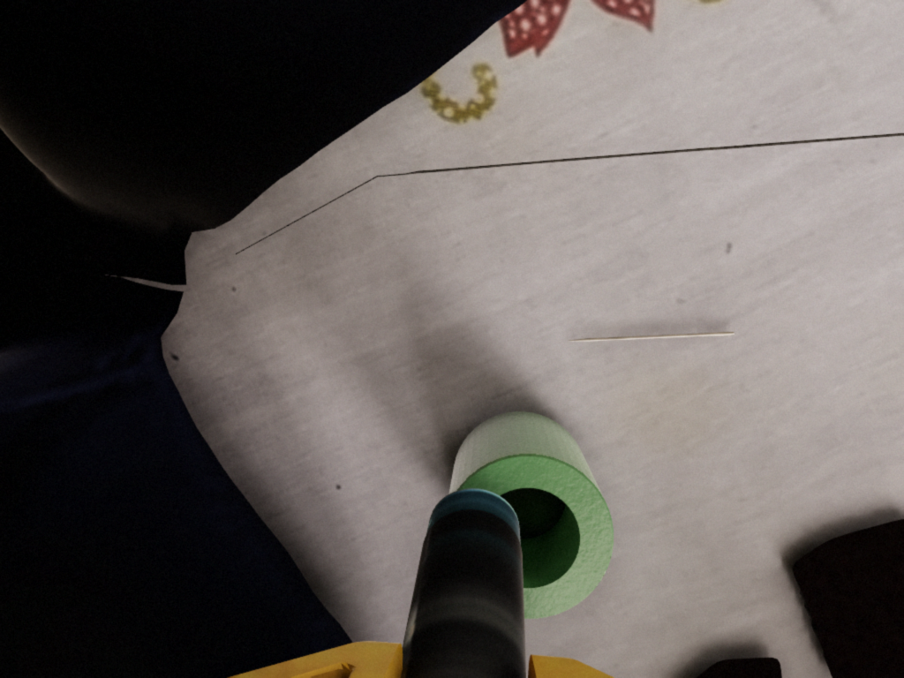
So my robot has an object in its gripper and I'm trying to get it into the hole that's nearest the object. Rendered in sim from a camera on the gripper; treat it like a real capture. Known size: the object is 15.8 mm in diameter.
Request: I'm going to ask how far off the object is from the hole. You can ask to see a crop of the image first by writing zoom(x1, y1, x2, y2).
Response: zoom(260, 268, 670, 678)
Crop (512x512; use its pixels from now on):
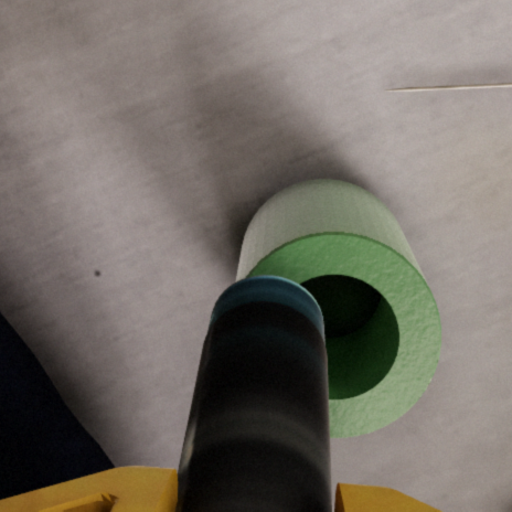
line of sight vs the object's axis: 34 degrees
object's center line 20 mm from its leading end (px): x=258, y=425
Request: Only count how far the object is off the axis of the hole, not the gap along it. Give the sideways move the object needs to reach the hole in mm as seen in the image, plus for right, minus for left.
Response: +9.0 mm
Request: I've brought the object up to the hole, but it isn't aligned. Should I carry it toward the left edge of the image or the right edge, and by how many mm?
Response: The right edge, 9.0 mm
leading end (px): x=267, y=323
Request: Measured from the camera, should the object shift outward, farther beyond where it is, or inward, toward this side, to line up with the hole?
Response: Outward
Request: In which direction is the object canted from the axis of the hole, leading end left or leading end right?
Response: right
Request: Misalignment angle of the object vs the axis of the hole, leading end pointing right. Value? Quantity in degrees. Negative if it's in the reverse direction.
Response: 2
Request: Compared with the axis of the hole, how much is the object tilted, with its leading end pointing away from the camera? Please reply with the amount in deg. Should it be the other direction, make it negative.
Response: -14
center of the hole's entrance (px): x=334, y=337
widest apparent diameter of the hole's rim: 130 px
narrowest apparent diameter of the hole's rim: 124 px
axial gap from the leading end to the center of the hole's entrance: 9.5 mm
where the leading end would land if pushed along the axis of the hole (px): x=268, y=301
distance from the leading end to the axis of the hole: 10.6 mm
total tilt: 14 degrees
